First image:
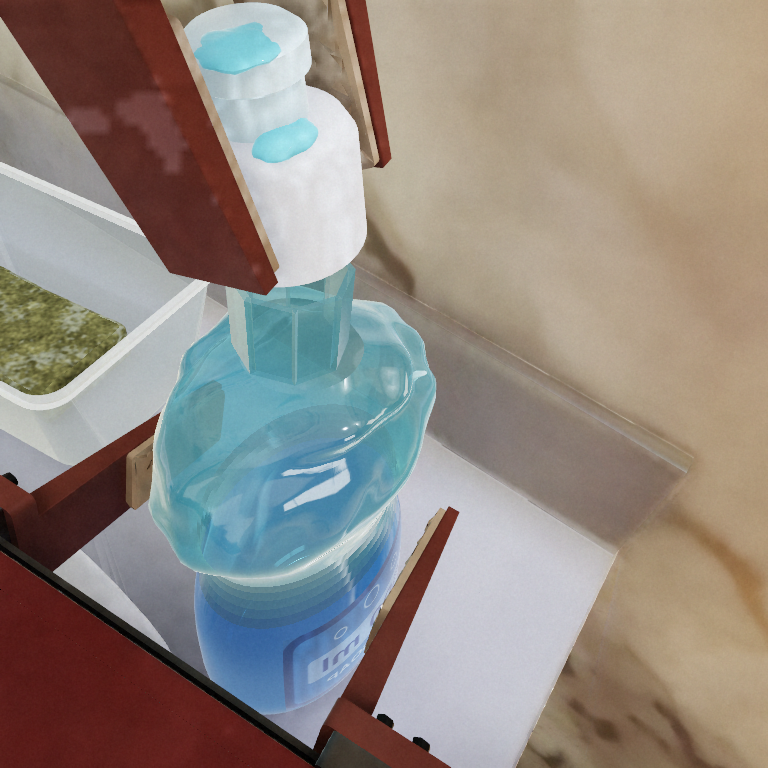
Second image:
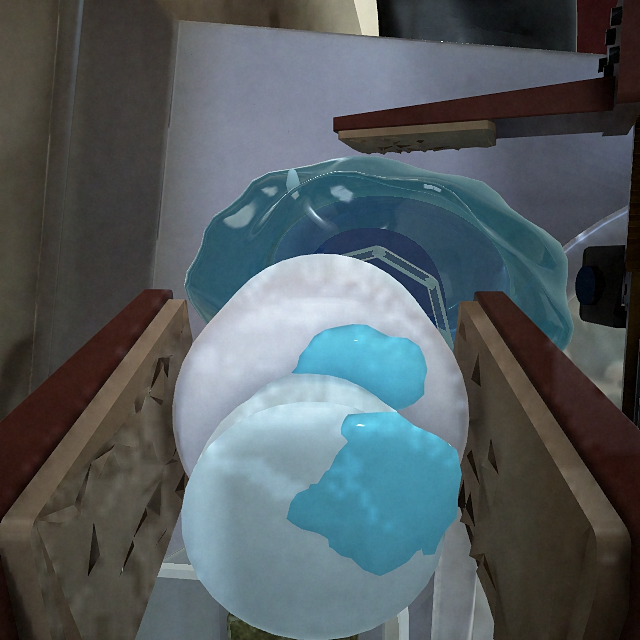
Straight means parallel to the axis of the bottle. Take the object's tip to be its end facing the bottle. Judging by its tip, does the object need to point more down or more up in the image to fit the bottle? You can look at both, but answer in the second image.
down
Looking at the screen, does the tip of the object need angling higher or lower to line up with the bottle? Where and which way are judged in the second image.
Lower
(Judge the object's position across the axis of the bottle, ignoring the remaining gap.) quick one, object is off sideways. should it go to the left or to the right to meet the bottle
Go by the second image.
to the right
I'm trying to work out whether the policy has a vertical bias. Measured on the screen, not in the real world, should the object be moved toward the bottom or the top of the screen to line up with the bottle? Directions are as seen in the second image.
Top
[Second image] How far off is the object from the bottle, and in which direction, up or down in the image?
3.8 mm down
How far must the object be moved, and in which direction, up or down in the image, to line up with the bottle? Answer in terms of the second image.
3.8 mm up
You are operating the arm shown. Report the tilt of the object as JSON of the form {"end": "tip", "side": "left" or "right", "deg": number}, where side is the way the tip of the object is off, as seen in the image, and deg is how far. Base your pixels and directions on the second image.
{"end": "tip", "side": "left", "deg": 8}
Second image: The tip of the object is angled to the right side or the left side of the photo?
It is angled to the left side.
